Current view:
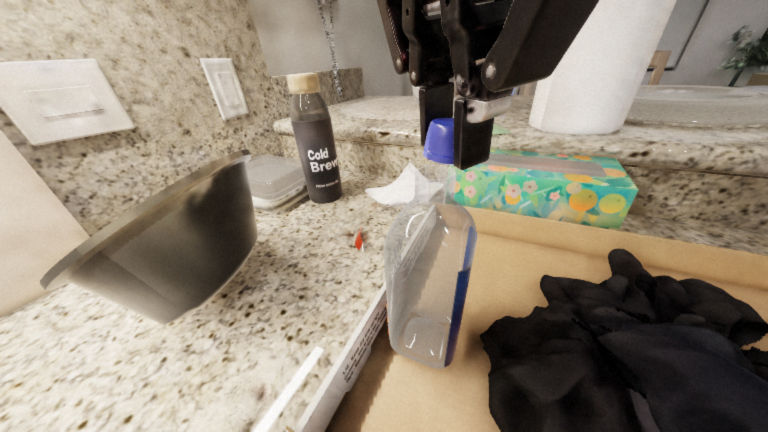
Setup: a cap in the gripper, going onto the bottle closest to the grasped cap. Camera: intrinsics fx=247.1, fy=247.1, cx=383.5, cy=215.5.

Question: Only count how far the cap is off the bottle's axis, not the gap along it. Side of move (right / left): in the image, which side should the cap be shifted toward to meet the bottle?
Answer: Left
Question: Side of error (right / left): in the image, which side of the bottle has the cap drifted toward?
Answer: Right
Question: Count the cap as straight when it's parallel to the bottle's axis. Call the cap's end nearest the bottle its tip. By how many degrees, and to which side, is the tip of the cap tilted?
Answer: 5° to the left
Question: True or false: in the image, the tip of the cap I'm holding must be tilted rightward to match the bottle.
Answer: True
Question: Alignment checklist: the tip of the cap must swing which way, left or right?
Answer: right
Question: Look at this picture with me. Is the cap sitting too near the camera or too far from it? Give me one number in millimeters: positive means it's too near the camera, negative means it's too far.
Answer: -12.7 mm
